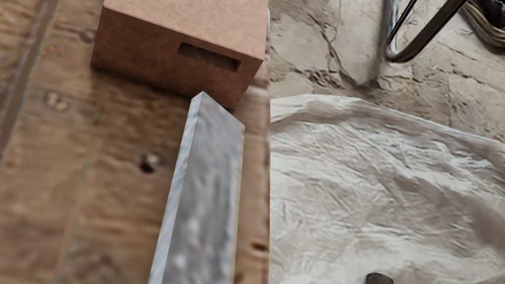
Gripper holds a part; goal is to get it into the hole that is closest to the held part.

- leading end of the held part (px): (220, 111)
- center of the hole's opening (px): (209, 57)
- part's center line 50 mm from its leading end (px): (201, 231)
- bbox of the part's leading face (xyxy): [195, 90, 245, 132]
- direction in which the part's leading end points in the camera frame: [0.05, -0.66, 0.75]
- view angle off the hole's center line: 44°
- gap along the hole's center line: 19.5 mm
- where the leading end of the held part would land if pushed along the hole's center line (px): (225, 70)

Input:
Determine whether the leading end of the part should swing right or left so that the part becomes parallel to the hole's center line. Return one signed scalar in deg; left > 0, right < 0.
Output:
1

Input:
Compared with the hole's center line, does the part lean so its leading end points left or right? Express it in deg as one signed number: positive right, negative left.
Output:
1

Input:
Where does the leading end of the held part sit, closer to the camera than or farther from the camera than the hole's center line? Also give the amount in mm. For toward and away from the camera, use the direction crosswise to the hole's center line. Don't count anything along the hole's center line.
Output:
farther, 4.8 mm

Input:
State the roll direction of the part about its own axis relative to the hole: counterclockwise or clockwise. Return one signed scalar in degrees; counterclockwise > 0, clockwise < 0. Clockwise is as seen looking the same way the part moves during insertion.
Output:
-27

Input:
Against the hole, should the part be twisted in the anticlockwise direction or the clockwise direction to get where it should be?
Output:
anticlockwise

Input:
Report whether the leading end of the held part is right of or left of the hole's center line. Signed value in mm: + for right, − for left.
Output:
6.2

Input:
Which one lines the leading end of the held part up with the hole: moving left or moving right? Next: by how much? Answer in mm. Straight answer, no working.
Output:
left, 6.2 mm

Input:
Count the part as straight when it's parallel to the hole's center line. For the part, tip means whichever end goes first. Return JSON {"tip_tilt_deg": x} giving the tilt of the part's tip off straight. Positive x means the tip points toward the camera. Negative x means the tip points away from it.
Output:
{"tip_tilt_deg": -10}
